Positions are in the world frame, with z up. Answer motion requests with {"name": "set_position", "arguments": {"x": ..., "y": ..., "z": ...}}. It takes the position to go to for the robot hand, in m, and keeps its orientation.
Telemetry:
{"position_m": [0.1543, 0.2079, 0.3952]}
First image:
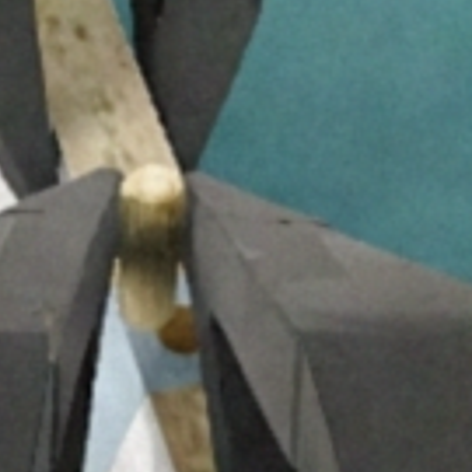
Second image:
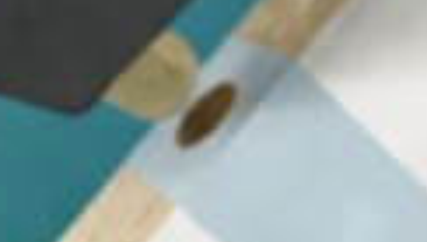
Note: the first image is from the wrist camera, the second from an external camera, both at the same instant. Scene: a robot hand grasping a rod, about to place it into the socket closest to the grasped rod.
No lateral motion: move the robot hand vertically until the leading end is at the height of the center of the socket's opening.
{"name": "set_position", "arguments": {"x": 0.1543, "y": 0.2079, "z": 0.3884}}
